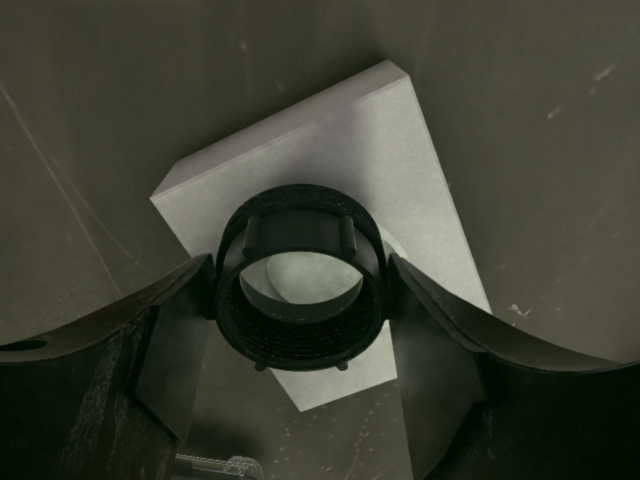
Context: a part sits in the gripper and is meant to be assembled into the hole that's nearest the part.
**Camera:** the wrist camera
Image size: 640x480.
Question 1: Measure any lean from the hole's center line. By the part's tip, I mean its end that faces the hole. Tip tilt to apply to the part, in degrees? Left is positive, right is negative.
+1.5°
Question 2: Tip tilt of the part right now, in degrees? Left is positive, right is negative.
-1.5°
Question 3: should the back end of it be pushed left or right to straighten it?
right
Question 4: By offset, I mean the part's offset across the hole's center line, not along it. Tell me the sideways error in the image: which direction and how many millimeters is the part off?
Left, 10.9 mm
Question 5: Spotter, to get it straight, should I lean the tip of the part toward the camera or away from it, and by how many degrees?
Away from the camera, 6.3°
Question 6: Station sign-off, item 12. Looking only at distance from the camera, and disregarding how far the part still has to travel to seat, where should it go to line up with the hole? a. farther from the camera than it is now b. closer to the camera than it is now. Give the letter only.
a
